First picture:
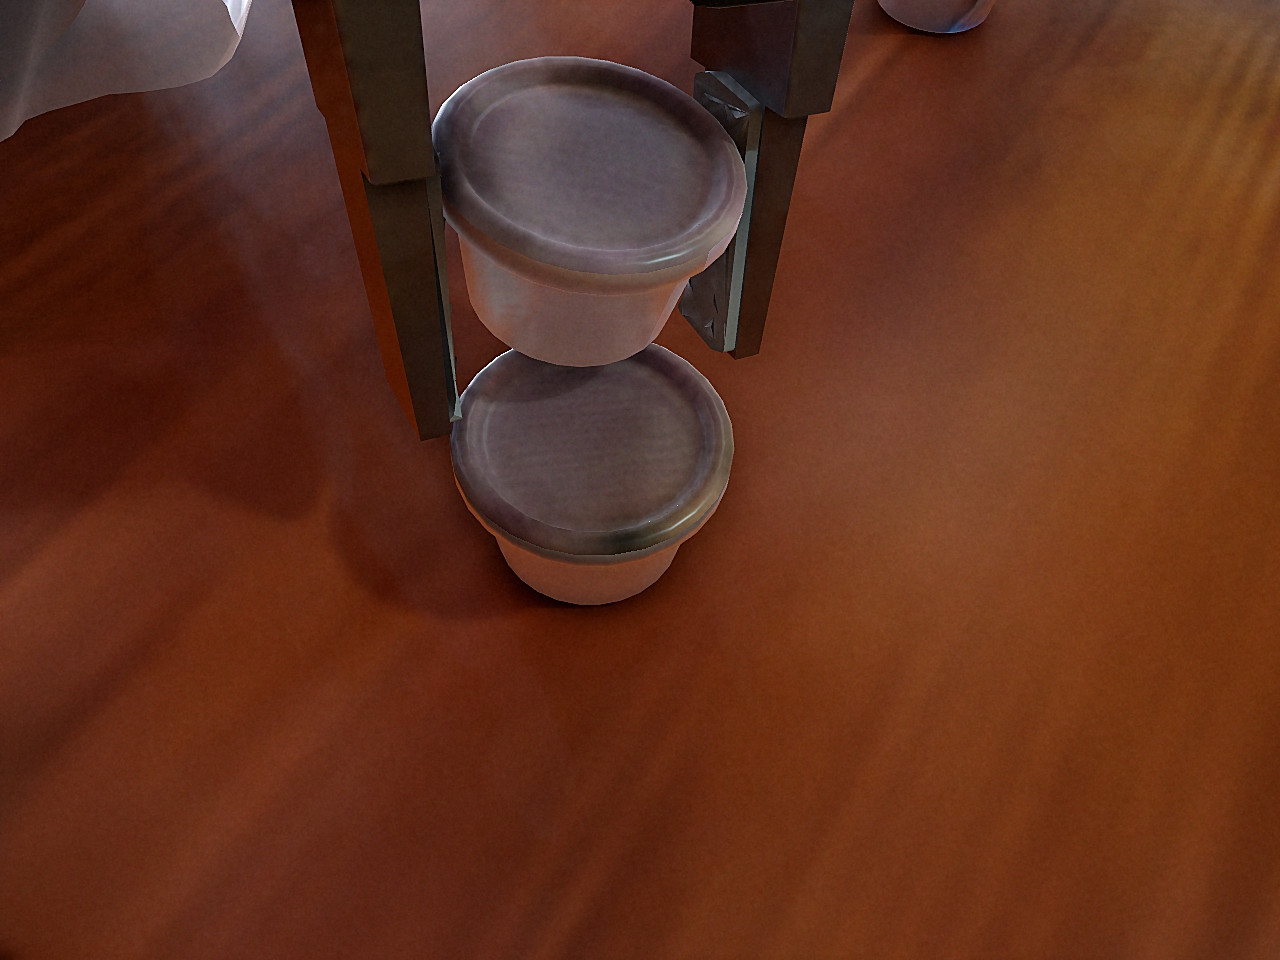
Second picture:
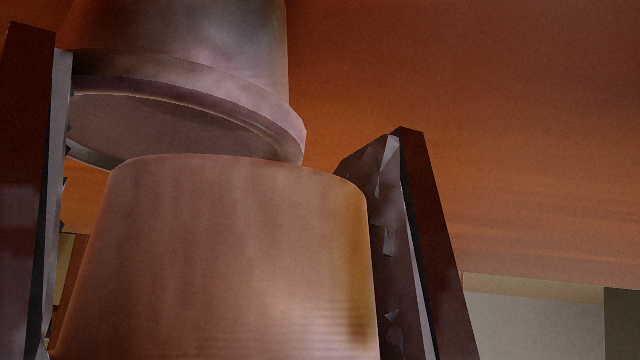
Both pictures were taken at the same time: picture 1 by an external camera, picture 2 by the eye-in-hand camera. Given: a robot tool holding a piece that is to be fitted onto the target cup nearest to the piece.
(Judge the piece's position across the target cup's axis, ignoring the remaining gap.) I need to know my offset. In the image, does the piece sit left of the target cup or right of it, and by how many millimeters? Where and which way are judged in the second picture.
Right of it, 10.9 mm
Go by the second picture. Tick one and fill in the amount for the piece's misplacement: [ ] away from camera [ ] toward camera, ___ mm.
Toward camera, 16.6 mm
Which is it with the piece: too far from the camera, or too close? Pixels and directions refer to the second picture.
Too close to the camera, 16.6 mm.
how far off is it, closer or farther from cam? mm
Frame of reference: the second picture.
closer, 16.6 mm
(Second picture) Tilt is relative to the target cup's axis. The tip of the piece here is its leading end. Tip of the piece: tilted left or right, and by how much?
Left by 3°
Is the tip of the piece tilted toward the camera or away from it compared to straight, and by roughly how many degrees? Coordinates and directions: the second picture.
Toward the camera, 6°
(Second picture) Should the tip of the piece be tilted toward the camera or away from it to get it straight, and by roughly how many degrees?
Away from the camera, 6°
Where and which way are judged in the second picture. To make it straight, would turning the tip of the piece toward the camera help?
No
